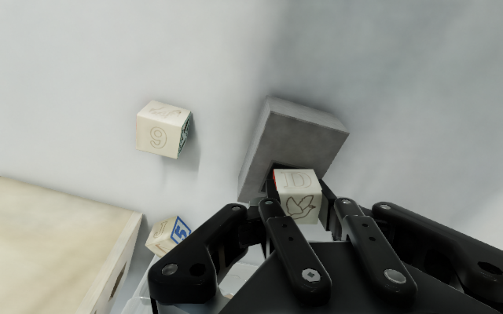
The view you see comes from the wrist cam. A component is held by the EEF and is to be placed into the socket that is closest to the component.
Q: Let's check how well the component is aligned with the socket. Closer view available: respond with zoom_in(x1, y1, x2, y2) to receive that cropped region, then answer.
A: zoom_in(240, 120, 350, 230)
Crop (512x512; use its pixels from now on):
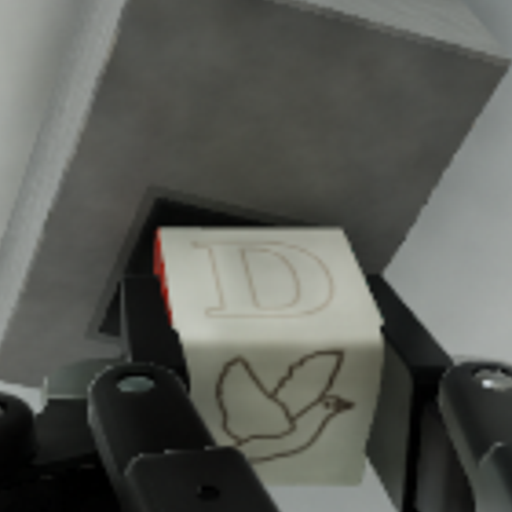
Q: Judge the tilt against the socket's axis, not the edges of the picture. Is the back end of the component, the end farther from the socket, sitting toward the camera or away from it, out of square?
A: Toward the camera
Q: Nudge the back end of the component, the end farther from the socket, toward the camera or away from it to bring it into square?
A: Away from it
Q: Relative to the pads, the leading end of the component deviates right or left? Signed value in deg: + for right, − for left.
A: 0.0
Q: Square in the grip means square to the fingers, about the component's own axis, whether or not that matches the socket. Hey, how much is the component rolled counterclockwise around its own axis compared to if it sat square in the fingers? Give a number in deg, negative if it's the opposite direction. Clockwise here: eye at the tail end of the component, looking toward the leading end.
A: -1.0
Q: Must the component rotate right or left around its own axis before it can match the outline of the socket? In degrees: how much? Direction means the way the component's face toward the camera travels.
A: Right, 16.9 degrees
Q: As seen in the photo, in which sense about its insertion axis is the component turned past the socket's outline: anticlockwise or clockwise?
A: anticlockwise
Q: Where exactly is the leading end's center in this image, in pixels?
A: (240, 296)
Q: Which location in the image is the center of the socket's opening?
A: (211, 287)
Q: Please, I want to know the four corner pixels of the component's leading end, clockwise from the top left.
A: (155, 224), (342, 224), (319, 363), (147, 363)
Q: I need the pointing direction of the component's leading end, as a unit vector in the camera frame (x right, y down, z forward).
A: [0.00, -0.50, 0.87]
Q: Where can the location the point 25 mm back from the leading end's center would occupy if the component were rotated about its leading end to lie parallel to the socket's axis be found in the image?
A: (269, 404)
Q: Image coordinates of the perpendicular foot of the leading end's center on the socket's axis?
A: (213, 293)
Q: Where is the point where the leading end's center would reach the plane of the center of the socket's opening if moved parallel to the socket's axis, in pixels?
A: (239, 290)
